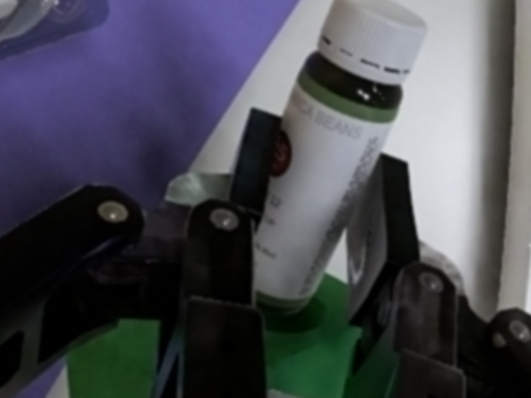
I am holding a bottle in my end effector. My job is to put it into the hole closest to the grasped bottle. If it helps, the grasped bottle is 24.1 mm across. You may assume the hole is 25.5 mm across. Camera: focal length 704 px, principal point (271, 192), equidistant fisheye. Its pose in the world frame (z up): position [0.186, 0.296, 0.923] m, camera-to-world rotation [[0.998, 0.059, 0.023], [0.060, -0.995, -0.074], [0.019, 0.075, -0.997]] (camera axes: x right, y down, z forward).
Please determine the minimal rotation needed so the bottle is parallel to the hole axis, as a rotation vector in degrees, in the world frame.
[-9, -4, 14]
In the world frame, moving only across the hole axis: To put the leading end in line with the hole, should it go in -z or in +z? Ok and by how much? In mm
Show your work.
Move right ≈ 5.1 mm, along [1.00, -0.03, 0.04]
Move away from the camera ≈ 9.8 mm, along [0.05, 0.27, -0.96]
z: 5.1 × 0.04 + 9.8 × -0.96 = -9.2 mm
Answer: 9.2 mm -z
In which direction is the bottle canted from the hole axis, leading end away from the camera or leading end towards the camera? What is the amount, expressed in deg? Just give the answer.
9° away
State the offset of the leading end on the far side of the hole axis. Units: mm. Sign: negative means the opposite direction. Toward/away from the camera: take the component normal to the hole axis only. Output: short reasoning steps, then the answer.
Leading end at (265, 287), hole at (282, 309)
Gap along the axis ≈ 11.6 mm
Pushed straight in, it lands at (262, 325)
Its miss has a component of 18.0 px towards the camera
Scale that way ≈ 1.83 px/mm
Offset = 18.0 / 1.83 = 9.8 mm
Answer: -9.8
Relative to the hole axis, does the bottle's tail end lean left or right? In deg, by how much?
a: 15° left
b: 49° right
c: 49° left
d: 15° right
d
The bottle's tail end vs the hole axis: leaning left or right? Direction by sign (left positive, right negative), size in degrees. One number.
-15
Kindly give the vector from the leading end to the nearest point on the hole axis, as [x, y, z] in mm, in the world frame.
[5.6, 2.6, -9.2]
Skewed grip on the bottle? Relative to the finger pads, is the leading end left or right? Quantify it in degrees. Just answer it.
0°
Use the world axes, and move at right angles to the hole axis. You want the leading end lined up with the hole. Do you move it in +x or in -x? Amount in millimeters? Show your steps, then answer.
Move right ≈ 5.1 mm, along [1.00, -0.03, 0.04]
Move away from the camera ≈ 9.8 mm, along [0.05, 0.27, -0.96]
x: 5.1 × 1.0 + 9.8 × 0.05 = 5.6 mm
Answer: 5.6 mm +x
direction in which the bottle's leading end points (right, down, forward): [-0.32, 0.82, 0.48]
